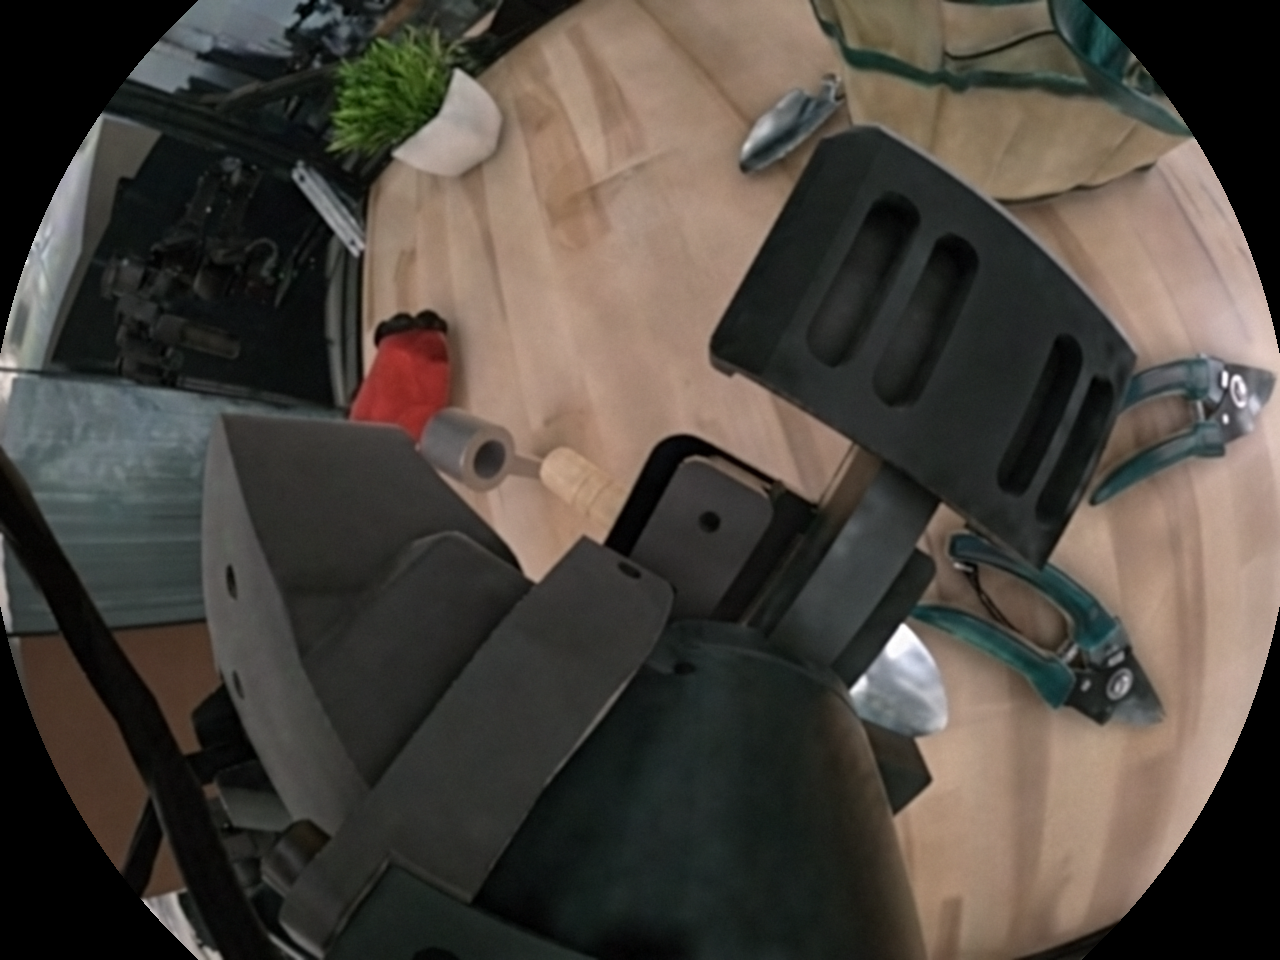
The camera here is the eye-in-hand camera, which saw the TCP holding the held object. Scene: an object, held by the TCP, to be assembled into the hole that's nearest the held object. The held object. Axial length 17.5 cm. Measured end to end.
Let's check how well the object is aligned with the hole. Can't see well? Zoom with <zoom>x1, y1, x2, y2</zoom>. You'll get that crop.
<zoom>430, 350, 680, 600</zoom>
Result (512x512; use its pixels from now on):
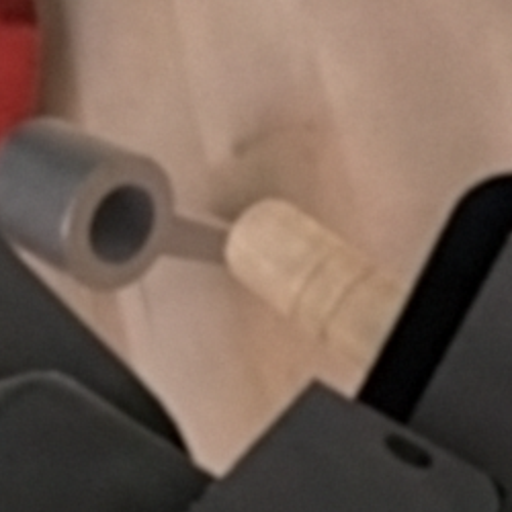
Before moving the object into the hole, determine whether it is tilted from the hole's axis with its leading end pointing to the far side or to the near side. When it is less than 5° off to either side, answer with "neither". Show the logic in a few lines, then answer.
If it were straight, the object would be seen about 52° from end-on
It's seen about 59° from end-on
Its rear end leans 59 - 52 = 7° to the far side, so its leading end points to the near side
Answer: Near side
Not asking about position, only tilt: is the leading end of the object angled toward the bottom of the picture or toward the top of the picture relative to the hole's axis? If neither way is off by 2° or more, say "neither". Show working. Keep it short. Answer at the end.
Leading end at (249, 230)
20 mm back along its center line: (327, 287)
If it were straight, that would be at (331, 266)
The difference has a component of 21.5 px toward the bottom of the picture
At about 5.67 px/mm, that's 21.5 / 5.67 = 3.8 mm
Its rear end leans asin(3.8 / 20) = 11° that way, so its leading end points toward the top of the picture
Answer: Up
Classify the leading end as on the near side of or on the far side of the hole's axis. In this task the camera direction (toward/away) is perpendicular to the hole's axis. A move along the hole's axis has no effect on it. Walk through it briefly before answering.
Leading end at (249, 230), hole at (122, 224)
Gap along the axis ≈ 30.4 mm
Pushed straight in, it lands at (144, 185)
Its miss has a component of 3.2 px to the far side
Scale that way ≈ 3.4 px/mm
Offset = 3.2 / 3.4 = 0.9 mm
Answer: Far side
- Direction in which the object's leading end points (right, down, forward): [-0.78, -0.52, 0.35]
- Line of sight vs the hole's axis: 45°
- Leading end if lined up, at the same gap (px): (225, 274)
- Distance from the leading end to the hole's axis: 9.3 mm
